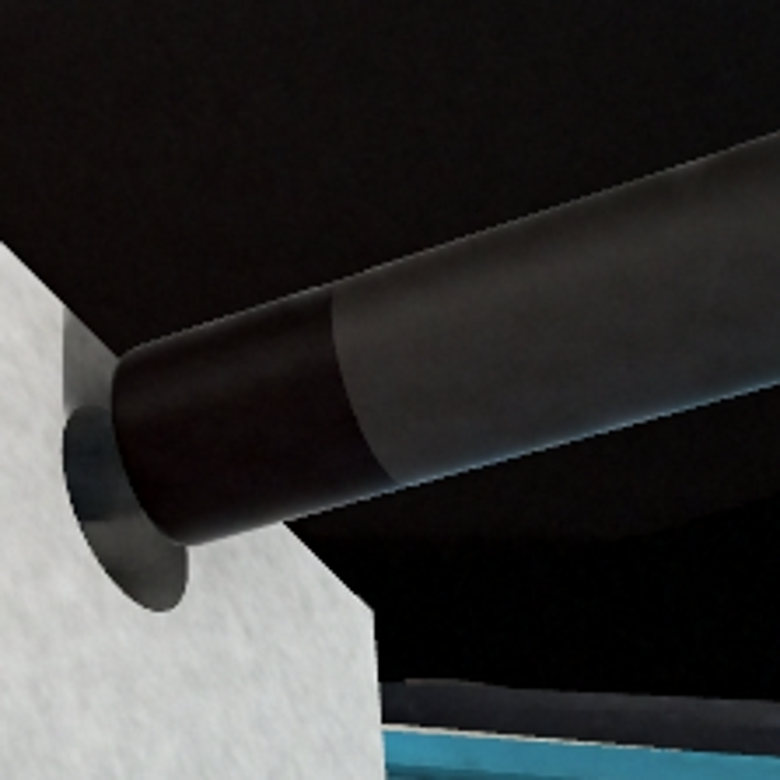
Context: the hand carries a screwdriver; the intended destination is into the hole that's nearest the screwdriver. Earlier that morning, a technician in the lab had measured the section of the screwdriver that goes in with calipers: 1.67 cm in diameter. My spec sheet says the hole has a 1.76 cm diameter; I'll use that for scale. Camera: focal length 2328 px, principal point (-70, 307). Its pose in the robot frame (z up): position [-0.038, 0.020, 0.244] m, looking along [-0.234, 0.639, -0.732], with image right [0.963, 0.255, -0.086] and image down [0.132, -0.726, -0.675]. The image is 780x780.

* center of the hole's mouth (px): (126, 506)
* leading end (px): (154, 450)
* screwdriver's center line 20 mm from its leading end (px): (387, 378)
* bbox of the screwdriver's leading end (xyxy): [104, 351, 201, 550]
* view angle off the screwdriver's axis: 68.1 degrees
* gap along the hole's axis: 2.8 mm
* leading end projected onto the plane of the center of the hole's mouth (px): (125, 462)
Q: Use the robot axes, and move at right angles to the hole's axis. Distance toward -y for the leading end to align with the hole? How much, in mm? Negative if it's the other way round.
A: 4.4
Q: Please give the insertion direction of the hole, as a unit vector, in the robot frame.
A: [-0.81, -0.18, -0.55]
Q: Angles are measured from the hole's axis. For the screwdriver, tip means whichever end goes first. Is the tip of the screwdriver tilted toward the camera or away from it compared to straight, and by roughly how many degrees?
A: Toward the camera, 3.0°
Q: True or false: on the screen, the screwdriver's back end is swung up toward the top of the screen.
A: False
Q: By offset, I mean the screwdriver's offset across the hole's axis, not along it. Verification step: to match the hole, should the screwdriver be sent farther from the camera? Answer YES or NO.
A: NO
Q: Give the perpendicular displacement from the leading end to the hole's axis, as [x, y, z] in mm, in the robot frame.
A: [1.0, -4.4, 0.0]
